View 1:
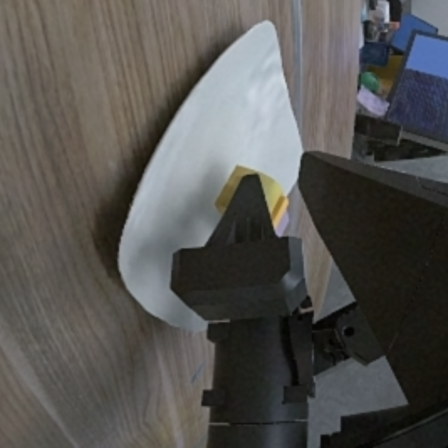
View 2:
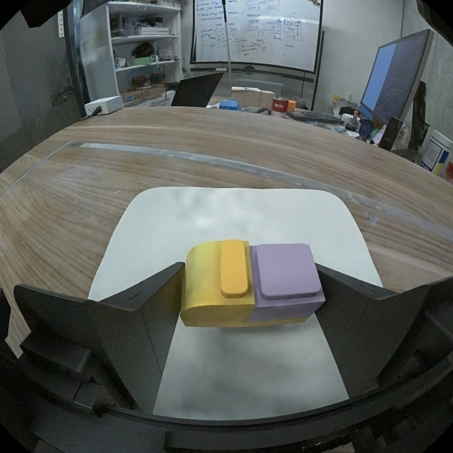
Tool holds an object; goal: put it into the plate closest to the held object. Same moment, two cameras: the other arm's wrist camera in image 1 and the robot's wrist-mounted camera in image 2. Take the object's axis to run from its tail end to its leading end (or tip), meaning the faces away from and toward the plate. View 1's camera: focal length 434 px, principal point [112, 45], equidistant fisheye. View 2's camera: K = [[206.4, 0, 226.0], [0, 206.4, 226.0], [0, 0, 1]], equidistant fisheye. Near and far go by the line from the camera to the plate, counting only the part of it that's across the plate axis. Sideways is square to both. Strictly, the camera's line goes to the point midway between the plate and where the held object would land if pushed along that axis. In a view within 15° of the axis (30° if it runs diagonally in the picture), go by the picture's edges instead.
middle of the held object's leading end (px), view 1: [235, 204]
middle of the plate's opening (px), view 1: [229, 191]
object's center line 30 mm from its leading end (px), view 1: [272, 217]
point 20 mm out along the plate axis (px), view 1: [252, 199]
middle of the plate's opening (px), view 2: [244, 293]
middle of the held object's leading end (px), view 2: [245, 299]
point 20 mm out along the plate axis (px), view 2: [247, 278]
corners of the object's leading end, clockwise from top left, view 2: [189, 275], [294, 273], [304, 321], [185, 326]
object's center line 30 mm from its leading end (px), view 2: [251, 272]
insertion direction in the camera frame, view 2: [-0.01, 0.68, 0.73]
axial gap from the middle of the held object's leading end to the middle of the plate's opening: 10 mm
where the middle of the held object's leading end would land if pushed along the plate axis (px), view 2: [243, 306]
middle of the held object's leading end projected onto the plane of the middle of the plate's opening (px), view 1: [223, 200]
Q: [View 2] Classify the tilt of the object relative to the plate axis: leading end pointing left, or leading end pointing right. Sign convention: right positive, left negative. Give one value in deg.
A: -0.3
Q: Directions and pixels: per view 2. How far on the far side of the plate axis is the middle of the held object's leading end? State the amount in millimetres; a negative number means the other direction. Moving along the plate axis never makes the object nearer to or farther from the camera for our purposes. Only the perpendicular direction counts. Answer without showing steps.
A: -8
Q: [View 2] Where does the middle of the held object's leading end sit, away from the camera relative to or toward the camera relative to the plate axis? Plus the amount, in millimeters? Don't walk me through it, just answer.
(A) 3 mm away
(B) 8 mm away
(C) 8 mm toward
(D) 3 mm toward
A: C
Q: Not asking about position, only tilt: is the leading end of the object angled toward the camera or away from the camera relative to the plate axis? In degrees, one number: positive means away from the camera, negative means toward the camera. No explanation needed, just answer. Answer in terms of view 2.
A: -0.7
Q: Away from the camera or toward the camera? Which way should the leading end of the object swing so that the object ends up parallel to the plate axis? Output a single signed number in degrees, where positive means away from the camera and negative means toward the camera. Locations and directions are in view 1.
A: 0.6
